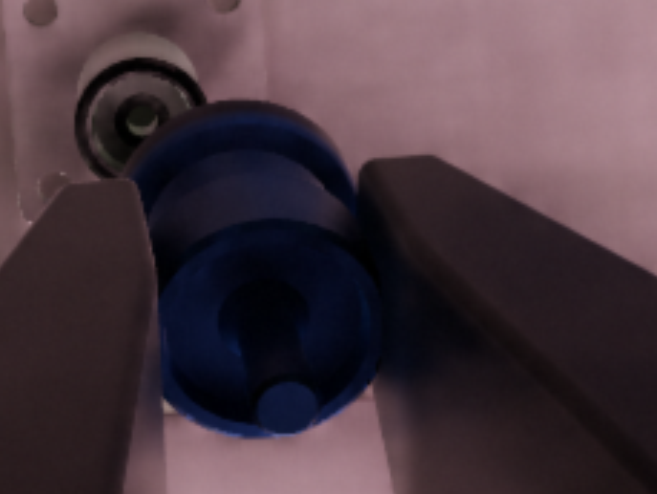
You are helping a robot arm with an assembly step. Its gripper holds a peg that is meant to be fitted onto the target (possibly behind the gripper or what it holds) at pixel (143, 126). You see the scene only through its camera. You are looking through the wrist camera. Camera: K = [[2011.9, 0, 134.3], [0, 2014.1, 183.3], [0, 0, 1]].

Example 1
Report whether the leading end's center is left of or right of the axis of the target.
Right
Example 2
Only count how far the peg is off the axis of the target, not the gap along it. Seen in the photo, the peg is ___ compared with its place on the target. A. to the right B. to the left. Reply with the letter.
A
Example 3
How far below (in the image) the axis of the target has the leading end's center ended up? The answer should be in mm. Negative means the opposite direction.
4
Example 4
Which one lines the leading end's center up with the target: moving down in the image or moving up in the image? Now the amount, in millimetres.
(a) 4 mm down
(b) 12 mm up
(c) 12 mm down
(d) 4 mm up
d
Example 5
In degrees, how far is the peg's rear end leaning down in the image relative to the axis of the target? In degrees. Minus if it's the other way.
15
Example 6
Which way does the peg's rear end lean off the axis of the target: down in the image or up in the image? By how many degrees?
15° down
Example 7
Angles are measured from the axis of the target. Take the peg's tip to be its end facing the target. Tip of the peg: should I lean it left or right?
Right.
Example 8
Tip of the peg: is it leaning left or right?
Left.
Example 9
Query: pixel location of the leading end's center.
(233,208)
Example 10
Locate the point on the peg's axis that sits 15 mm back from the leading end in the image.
(267,335)
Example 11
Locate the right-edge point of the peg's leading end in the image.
(354,204)
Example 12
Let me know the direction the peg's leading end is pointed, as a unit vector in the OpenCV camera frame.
[-0.07, -0.43, 0.90]
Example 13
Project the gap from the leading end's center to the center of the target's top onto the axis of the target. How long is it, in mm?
Hard to tell from nearly end-on: roughly 0 to 10 mm. A look from the side would settle it.
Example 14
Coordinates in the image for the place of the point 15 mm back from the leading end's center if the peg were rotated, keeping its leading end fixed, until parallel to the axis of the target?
(252,265)
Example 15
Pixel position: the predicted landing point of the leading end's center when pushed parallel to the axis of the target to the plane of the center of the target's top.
(227,191)
